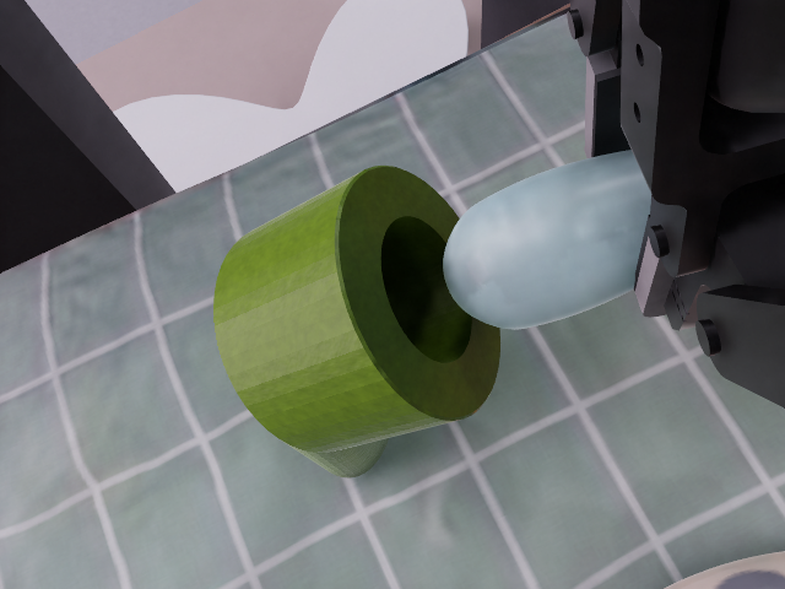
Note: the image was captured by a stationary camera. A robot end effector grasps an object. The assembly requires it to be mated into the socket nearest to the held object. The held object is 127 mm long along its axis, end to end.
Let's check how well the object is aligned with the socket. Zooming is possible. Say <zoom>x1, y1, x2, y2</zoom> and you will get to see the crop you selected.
<zoom>320, 20, 750, 450</zoom>
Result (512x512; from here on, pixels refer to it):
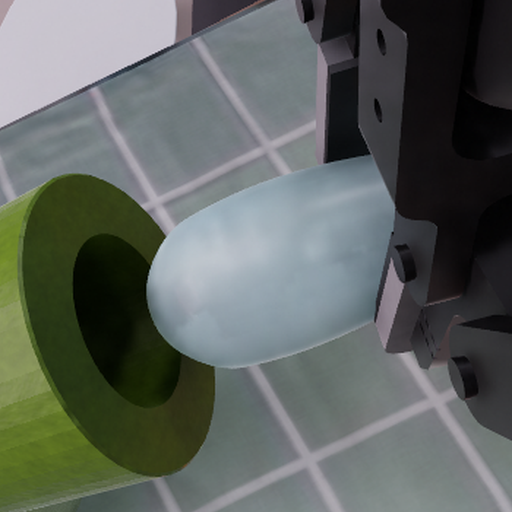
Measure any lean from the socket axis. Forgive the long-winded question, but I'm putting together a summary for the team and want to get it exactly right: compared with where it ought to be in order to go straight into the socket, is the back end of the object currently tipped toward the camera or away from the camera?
Away
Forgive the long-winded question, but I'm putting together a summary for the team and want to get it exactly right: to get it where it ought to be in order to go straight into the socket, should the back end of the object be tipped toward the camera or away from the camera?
Toward
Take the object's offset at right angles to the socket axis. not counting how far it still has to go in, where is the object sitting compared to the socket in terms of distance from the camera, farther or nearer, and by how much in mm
farther, 2.0 mm
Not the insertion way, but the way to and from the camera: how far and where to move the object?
2.0 mm closer to the camera
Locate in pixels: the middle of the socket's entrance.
(130, 319)
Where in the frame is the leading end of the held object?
(153, 315)
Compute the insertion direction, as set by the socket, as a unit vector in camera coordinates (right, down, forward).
[-0.77, 0.30, 0.57]
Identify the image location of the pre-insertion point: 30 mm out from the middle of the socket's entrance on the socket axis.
(265, 266)
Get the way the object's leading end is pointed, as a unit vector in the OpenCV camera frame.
[-0.87, 0.34, 0.36]
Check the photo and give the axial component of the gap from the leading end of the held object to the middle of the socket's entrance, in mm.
4.1
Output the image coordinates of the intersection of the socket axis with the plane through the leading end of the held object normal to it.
(147, 312)
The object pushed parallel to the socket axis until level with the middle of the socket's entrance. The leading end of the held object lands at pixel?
(136, 322)
